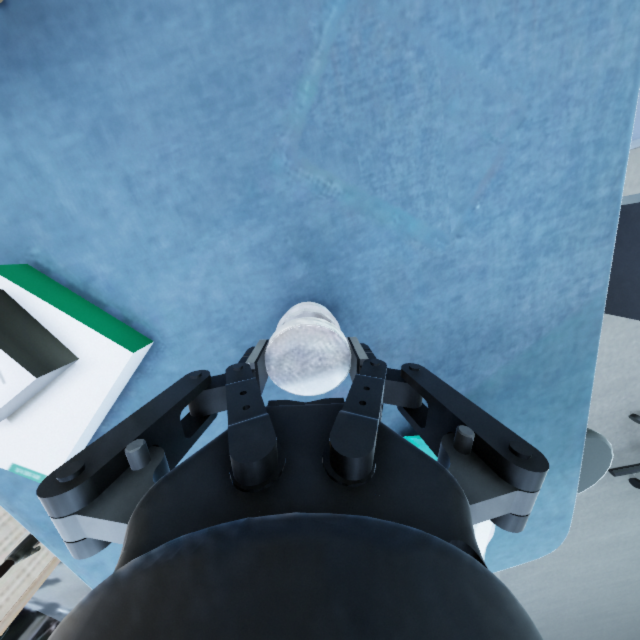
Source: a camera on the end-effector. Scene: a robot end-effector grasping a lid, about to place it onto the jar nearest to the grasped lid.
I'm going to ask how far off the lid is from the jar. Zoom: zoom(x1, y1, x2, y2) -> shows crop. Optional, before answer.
zoom(240, 280, 390, 430)
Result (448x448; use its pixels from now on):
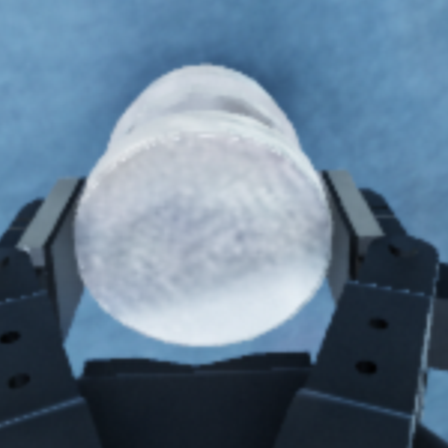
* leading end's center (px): [204, 219]
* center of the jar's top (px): [204, 182]
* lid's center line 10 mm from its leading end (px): [204, 245]
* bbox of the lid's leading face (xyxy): [81, 108, 324, 314]
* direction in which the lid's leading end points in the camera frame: [-0.04, -0.41, 0.91]
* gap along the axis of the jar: 2.1 cm
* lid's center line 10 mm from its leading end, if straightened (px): [204, 240]

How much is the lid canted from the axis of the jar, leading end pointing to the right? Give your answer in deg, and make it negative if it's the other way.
0

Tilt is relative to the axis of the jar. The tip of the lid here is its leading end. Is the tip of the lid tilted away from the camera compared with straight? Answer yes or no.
no
